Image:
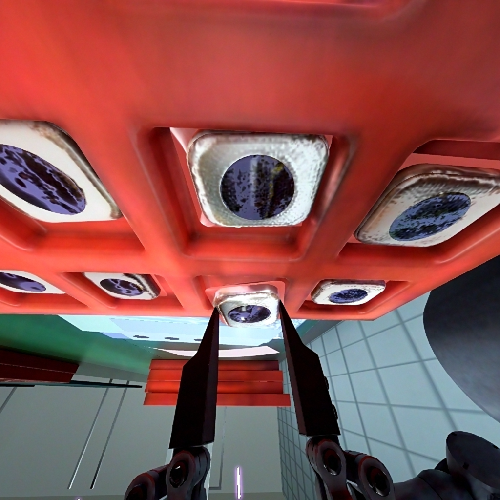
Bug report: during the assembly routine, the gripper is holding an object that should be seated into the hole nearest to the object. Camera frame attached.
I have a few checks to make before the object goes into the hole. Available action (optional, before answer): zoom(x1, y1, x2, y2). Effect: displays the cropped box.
zoom(130, 180, 350, 400)
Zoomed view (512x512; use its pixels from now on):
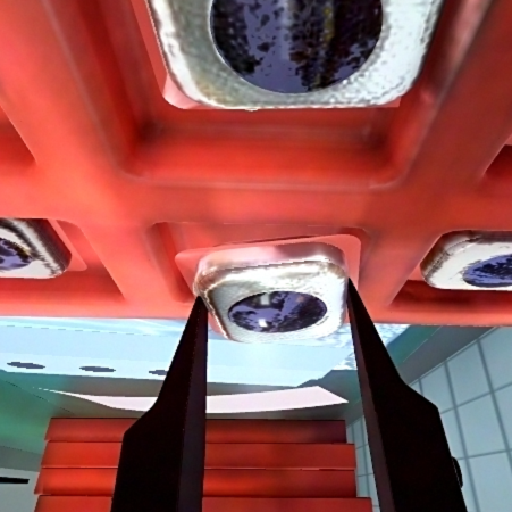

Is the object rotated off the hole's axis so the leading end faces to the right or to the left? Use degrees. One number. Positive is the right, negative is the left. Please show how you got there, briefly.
Leading end at (275, 279)
10 mm back along its center line: (277, 313)
If it were straight, that would be at (275, 315)
The difference has a component of 2.0 px to the right
At about 3.76 px/mm, that's 2.0 / 3.76 = 0.5 mm
Its rear end leans asin(0.5 / 10) = 3° that way, so its leading end points to the left
So: -3

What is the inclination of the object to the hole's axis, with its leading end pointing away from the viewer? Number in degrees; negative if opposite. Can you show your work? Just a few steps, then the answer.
If it were straight, the object would be seen about 67° from end-on
It's seen about 62° from end-on
Its rear end leans 67 - 62 = 5° toward the viewer, so its leading end points away from the viewer
So: +5

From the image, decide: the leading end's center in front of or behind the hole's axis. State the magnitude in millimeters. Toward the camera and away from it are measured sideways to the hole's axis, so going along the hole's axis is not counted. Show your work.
Leading end at (275, 279), hole at (259, 273)
Gap along the axis ≈ 5.6 mm
Pushed straight in, it lands at (276, 260)
Its miss has a component of 13.2 px toward the viewer
Scale that way ≈ 1.43 px/mm
Offset = 13.2 / 1.43 = 9.2 mm
So: In front, 9.2 mm

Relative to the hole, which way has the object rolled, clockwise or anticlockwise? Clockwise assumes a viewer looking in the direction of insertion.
Anticlockwise

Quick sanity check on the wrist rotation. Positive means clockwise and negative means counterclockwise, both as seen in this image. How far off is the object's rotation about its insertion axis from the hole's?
-9°
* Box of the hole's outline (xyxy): [142, 221, 376, 309]
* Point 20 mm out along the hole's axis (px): (256, 342)
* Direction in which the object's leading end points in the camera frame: [-0.05, -0.73, 0.68]
